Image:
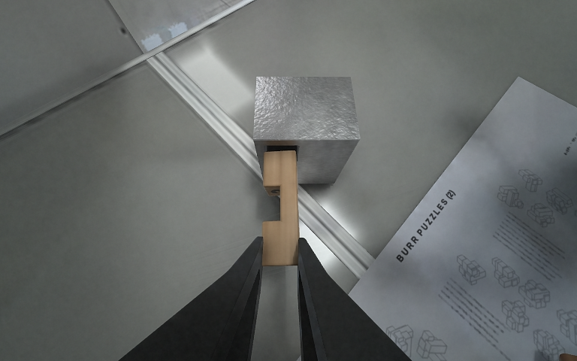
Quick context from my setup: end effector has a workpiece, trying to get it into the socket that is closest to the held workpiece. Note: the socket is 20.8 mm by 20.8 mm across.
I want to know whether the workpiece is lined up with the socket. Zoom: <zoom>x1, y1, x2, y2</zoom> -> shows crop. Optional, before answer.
<zoom>160, 110, 350, 300</zoom>
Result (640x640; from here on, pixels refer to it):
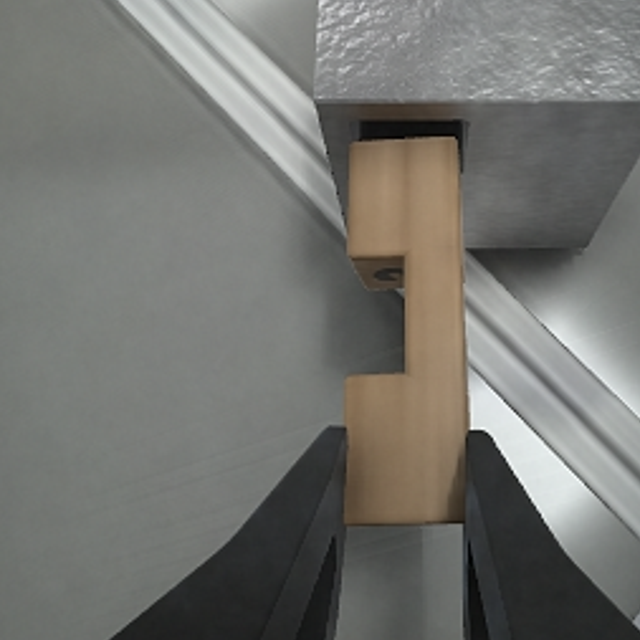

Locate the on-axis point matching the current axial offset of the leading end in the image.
(410, 160)

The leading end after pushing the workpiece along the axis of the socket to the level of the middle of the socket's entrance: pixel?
(408, 150)

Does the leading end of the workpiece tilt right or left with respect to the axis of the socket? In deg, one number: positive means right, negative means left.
0

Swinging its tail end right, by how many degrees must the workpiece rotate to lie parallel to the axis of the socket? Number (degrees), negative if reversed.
0

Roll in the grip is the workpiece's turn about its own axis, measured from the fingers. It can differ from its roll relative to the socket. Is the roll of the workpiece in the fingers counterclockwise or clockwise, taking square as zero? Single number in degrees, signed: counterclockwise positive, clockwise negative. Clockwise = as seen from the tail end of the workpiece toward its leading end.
5

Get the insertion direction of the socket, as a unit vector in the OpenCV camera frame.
[-0.01, -0.93, 0.37]

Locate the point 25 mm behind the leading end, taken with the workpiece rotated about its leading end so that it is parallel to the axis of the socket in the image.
(408, 291)

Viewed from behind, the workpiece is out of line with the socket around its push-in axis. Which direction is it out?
Counterclockwise

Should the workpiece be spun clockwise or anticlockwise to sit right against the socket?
clockwise

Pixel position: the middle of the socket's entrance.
(410, 149)

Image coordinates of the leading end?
(408, 161)

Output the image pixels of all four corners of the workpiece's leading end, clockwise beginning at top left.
(348, 139), (457, 133), (461, 180), (365, 185)

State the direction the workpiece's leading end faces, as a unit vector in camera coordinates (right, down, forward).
[-0.02, -0.93, 0.36]

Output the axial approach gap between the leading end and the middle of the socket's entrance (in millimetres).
2.2 mm
